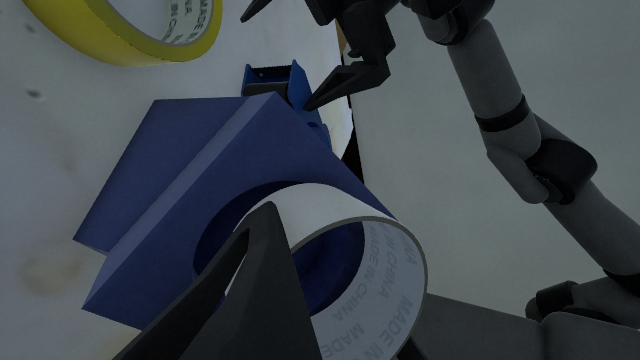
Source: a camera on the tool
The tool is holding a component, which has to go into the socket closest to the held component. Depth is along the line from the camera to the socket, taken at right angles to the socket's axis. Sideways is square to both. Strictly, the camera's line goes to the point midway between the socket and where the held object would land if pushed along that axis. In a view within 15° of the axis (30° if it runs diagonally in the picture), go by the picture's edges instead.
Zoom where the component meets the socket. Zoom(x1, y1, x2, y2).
zoom(140, 70, 430, 360)
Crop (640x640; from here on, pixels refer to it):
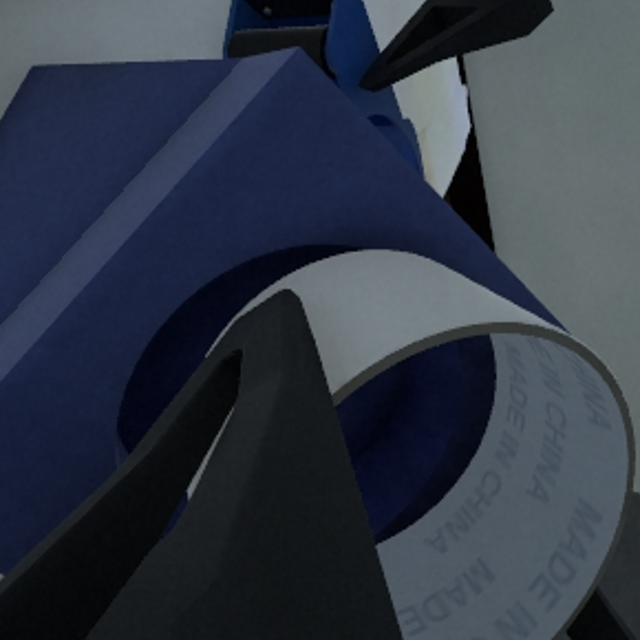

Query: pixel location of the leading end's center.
(360, 415)

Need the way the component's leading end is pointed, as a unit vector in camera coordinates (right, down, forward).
[-0.42, -0.23, 0.87]

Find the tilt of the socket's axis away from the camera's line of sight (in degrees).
34

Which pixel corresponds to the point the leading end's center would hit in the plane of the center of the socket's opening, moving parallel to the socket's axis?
(355, 408)

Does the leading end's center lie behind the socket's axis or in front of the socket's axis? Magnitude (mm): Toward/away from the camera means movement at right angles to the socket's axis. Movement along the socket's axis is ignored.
6.2 mm behind

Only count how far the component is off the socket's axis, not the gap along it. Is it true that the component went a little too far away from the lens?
Yes

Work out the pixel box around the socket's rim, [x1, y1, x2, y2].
[116, 244, 461, 578]

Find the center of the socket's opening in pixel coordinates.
(310, 417)

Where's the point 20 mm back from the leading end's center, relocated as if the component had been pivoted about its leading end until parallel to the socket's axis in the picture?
(399, 459)

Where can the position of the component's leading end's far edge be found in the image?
(435, 514)

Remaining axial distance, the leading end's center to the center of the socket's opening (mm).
3.5 mm

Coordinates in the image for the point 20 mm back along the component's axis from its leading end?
(396, 461)
